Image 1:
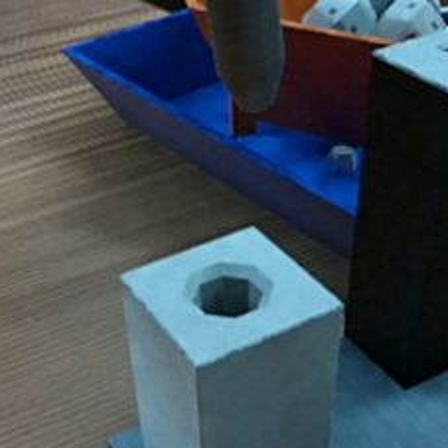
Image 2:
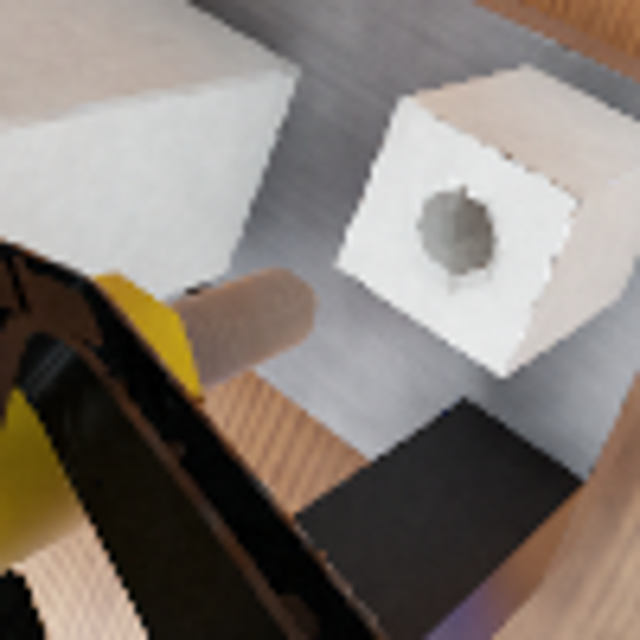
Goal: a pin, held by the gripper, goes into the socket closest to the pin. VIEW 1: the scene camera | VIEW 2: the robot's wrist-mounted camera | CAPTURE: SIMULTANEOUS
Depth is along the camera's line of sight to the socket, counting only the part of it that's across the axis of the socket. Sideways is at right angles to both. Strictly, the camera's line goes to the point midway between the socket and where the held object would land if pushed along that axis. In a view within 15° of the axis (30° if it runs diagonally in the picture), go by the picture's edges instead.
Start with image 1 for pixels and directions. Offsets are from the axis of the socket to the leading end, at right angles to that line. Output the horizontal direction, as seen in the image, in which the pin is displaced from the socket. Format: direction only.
right
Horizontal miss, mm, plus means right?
4.1 mm
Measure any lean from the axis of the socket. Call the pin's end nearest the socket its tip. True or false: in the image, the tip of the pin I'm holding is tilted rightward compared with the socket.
True
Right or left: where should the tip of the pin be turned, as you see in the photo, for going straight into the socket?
left
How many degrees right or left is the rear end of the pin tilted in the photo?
8° left.
